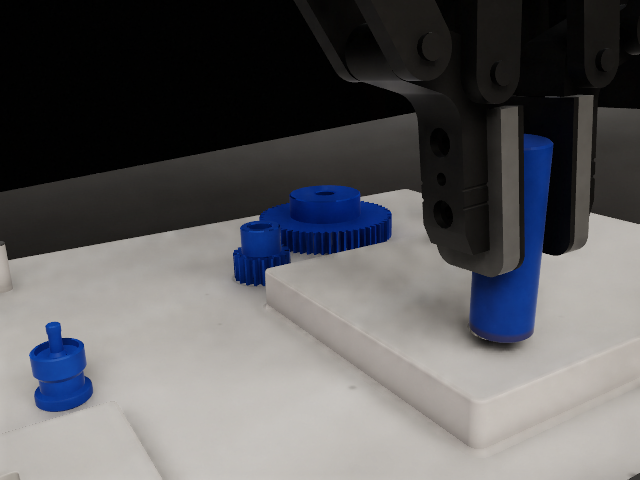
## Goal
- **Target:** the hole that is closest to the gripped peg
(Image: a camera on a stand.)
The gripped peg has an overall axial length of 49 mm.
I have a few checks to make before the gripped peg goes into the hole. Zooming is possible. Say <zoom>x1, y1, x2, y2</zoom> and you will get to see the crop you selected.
<zoom>390, 210, 570, 390</zoom>
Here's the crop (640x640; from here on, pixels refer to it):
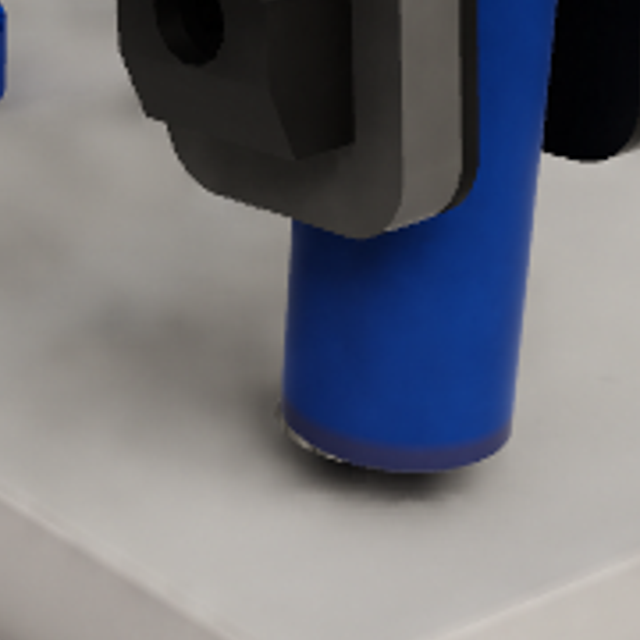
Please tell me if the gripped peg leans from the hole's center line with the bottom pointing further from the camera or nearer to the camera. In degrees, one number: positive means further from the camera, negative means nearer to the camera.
4
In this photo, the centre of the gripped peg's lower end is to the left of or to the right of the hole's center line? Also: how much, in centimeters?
0.04 cm right
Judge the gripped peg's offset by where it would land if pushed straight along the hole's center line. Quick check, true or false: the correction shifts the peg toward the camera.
False
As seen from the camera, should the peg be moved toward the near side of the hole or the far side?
far
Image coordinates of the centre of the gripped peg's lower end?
x=394, y=420
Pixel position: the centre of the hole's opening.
x=389, y=419
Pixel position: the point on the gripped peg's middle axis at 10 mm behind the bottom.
x=404, y=295
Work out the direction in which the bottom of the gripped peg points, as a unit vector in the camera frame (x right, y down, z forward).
[0.03, 0.93, 0.36]
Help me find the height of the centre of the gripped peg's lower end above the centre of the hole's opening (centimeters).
0.41
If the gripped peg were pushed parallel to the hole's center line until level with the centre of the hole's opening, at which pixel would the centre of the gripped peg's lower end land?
x=391, y=471
